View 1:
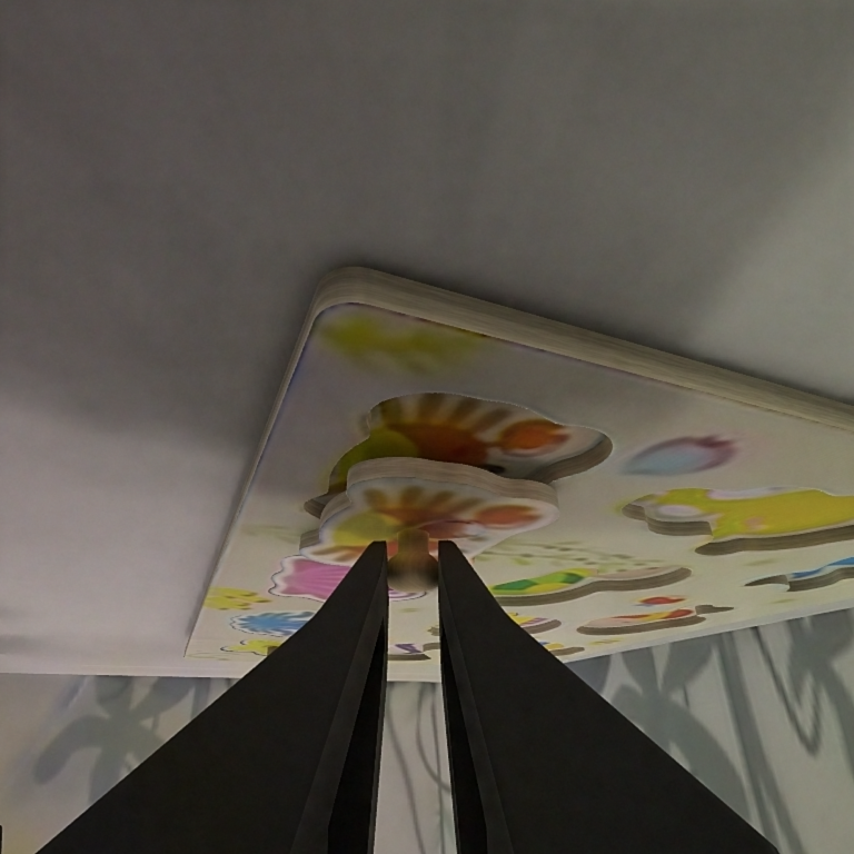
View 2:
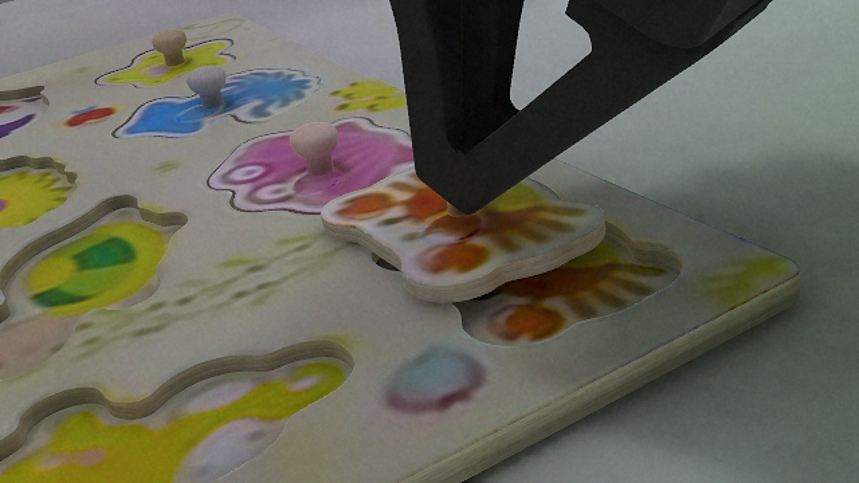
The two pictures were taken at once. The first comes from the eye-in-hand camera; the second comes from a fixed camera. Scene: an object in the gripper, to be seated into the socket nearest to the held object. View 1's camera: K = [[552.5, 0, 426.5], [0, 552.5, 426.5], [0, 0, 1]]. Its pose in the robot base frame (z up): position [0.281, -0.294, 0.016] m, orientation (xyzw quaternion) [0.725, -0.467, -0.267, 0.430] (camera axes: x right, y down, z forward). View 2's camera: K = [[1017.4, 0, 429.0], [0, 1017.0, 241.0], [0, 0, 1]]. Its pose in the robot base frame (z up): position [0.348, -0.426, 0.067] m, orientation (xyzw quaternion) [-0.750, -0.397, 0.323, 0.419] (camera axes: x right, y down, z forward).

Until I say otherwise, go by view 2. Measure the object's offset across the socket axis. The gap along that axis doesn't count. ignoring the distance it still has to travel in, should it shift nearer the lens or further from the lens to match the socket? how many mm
nearer the lens, 15 mm
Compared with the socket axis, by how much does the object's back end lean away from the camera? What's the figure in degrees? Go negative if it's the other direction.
1
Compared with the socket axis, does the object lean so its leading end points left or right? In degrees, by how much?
0 deg
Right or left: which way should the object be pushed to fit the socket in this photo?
It should be pushed to the right.
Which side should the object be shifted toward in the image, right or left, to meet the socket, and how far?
Right, 11 mm
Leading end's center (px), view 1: (419, 520)
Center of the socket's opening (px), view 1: (445, 483)
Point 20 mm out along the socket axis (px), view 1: (448, 589)
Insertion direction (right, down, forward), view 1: [-0.01, -0.87, 0.49]
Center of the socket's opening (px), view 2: (516, 256)
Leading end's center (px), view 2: (456, 227)
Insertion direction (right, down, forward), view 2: [0.15, 0.88, 0.44]
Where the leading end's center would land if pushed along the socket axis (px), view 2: (457, 231)
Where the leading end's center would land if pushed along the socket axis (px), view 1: (419, 516)
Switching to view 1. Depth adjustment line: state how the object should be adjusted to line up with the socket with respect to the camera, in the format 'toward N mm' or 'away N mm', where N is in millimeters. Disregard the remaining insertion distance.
toward 18 mm
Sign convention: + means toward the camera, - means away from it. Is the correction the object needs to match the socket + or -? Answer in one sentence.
The correction is +.
